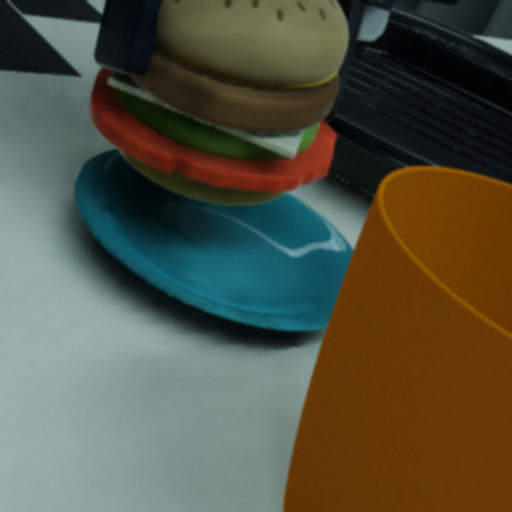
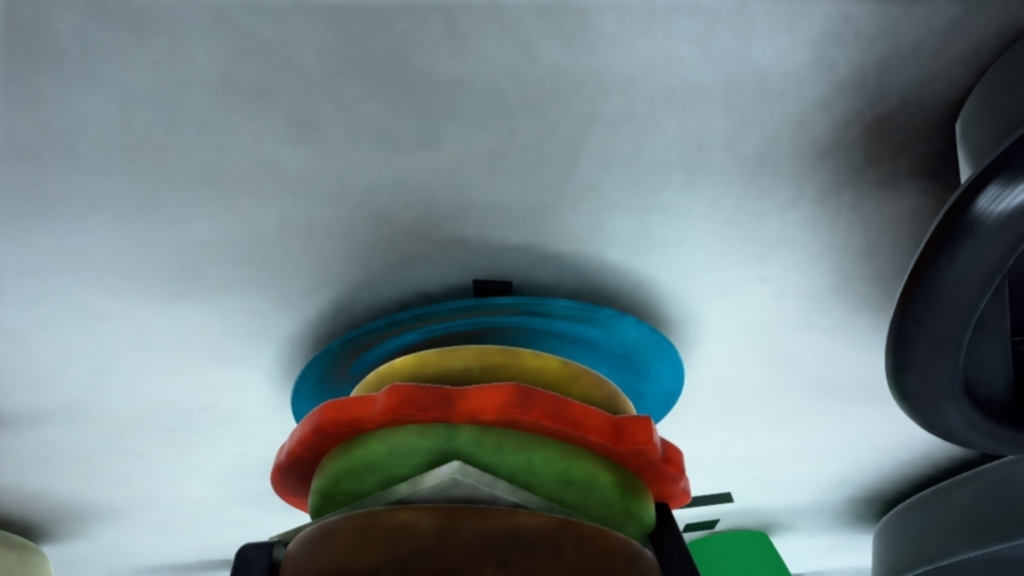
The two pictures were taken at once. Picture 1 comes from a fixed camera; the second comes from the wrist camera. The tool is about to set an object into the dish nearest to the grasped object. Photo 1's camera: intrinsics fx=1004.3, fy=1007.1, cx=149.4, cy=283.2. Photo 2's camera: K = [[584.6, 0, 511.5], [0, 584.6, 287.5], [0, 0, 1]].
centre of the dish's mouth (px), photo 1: [225, 227]
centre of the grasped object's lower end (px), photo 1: [201, 159]
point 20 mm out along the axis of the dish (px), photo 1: [249, 173]
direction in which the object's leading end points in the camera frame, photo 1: [-0.23, 0.80, 0.56]
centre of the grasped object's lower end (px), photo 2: [491, 413]
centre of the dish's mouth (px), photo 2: [492, 413]
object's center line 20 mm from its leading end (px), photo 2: [486, 508]
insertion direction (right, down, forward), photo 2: [-0.08, -0.80, 0.60]
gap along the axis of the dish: 1.10 cm
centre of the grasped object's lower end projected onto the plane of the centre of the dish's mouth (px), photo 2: [488, 369]
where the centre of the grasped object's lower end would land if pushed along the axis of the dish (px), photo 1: [189, 187]
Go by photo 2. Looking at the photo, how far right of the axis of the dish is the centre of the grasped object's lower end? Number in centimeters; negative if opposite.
-0.02
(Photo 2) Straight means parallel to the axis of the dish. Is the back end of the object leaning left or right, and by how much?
Left, 6°
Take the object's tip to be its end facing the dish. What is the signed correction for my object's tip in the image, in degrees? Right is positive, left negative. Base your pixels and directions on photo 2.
-6°
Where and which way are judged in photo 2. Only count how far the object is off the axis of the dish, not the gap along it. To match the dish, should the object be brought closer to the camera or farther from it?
Farther
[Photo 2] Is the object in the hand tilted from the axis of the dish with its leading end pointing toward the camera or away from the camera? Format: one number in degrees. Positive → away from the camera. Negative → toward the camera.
+1
